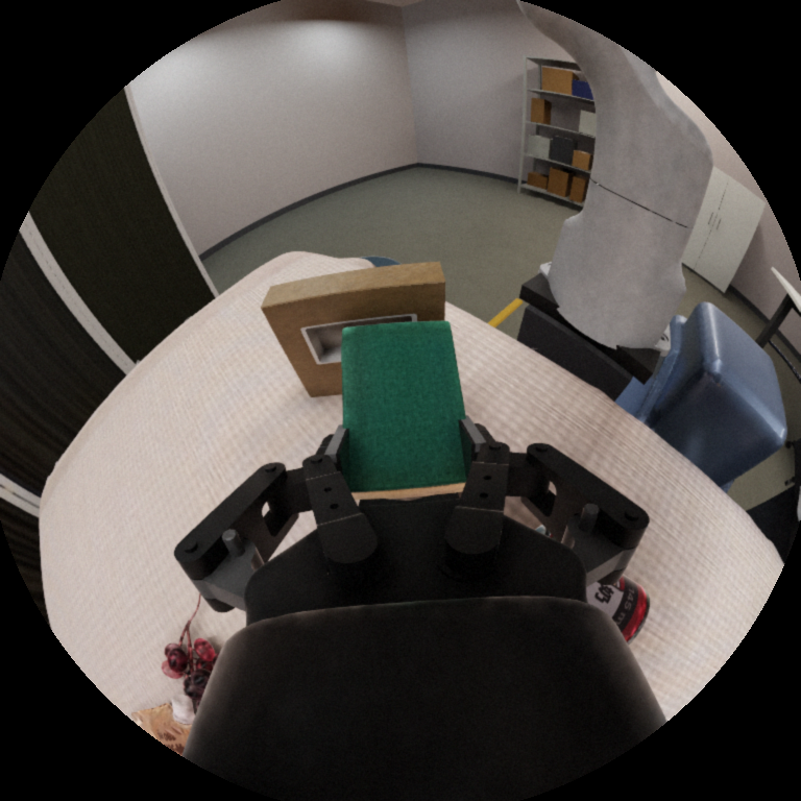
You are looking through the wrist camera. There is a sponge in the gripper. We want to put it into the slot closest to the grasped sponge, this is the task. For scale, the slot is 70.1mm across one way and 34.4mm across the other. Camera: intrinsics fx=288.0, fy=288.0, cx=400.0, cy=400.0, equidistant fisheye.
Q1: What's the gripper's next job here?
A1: Swing the sponge's rear end 2 degrees left and 9 degrees closer to the camera, pivoting on its leading end. Twist it 3 degrees counterclockwise, as seen from its rear end. Move the sponge 22.9 mm left and 7.6 mm farther from the camera. Then push it straight in.
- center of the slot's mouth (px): (361, 340)
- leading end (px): (396, 336)
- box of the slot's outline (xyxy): [304, 315, 415, 362]
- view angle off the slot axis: 44 degrees
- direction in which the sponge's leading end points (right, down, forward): [-0.07, -0.91, 0.41]
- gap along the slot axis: 3.5 mm
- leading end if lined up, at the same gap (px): (361, 344)
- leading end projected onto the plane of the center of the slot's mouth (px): (396, 332)
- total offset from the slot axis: 24.2 mm
